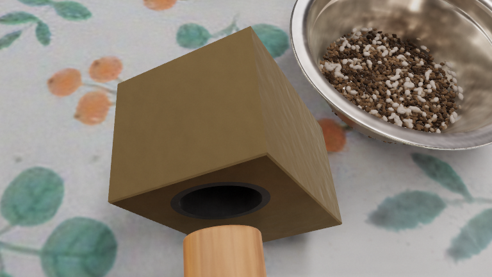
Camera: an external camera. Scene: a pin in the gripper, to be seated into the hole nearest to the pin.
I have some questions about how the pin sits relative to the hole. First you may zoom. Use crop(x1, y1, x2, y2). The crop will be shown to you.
crop(150, 127, 300, 277)
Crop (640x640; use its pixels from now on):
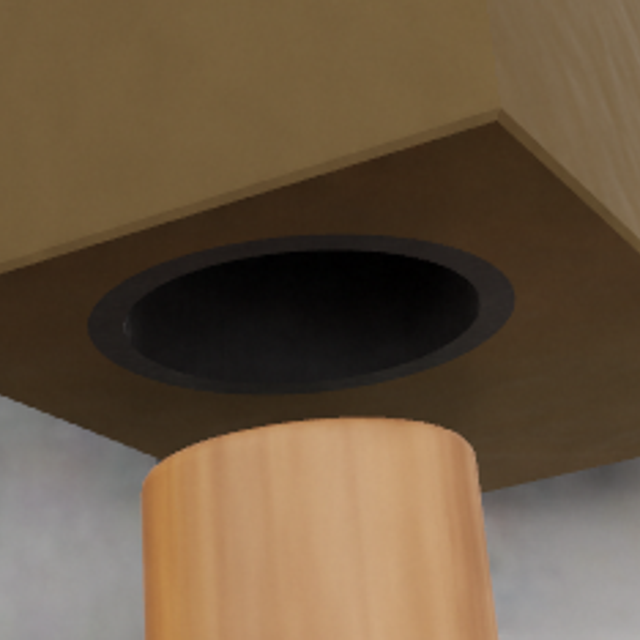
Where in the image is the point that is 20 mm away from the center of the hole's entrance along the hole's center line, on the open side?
(319, 568)
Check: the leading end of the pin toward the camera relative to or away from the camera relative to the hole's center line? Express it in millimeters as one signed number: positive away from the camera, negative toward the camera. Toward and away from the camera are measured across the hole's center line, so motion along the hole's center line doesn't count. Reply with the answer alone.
+0.2
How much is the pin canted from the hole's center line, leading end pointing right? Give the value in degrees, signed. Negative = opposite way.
-1.1
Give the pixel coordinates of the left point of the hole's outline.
(124, 335)
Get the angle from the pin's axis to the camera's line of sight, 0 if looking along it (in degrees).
75.2
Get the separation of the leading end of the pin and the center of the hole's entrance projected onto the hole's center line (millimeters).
11.7
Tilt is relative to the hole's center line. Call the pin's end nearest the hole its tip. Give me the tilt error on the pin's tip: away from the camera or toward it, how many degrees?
Toward the camera, 2.1°
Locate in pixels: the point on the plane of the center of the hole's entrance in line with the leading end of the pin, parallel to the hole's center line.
(300, 323)
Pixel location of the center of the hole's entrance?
(304, 322)
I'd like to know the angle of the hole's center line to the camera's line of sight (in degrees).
68.6
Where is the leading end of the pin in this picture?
(309, 463)
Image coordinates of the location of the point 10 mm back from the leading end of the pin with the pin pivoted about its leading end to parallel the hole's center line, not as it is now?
(317, 592)
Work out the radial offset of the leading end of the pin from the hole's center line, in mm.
0.4
